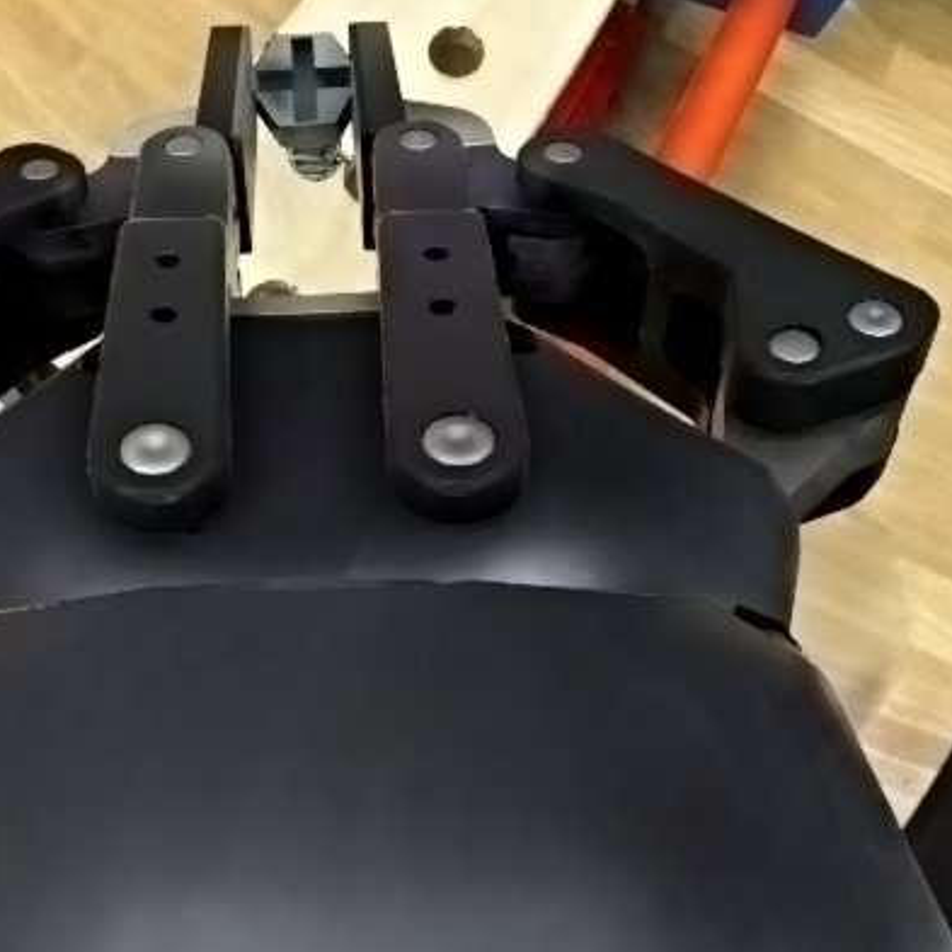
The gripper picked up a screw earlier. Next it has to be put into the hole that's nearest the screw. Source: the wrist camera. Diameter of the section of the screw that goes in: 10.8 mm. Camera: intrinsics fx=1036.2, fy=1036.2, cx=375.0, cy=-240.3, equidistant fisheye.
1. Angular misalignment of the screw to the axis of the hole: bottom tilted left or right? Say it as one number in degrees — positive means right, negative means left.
-1
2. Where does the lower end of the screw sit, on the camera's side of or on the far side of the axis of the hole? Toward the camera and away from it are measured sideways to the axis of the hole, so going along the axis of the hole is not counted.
camera's side
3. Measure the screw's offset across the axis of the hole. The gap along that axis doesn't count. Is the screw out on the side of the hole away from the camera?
No
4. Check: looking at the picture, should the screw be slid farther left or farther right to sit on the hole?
Farther right
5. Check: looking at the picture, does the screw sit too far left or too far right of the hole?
Too far left
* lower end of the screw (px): (316, 166)
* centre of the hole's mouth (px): (372, 177)
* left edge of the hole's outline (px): (343, 179)
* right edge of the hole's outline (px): (402, 174)
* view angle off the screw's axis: 17°
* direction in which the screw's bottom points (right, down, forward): [-0.01, 0.63, 0.78]
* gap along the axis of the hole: 32.6 mm
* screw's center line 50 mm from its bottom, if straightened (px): (300, 75)
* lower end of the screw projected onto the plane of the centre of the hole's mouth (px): (324, 207)
